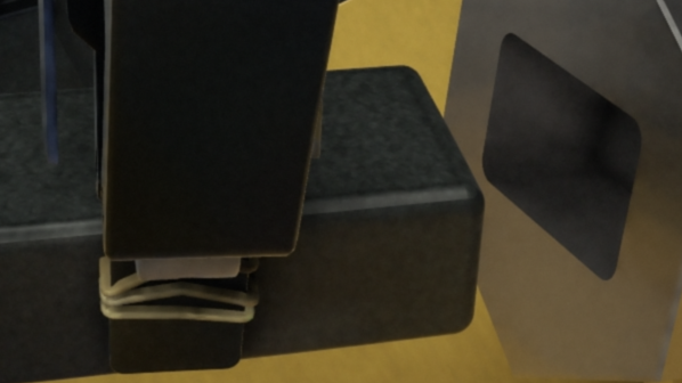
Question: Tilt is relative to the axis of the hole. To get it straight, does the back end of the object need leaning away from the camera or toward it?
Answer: Toward the camera
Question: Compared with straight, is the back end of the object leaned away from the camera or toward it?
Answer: Away from the camera
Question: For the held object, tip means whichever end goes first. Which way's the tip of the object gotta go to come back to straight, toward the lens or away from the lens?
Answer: Away
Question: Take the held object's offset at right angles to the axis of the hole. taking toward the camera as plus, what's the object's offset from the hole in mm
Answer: -2.0 mm
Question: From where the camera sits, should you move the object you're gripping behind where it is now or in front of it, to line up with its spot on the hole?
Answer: In front
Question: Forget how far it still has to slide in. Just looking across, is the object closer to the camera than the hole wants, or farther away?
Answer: farther away
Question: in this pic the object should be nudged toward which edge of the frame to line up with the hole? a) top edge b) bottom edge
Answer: a
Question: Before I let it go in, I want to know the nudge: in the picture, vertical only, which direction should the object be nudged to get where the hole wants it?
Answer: Up
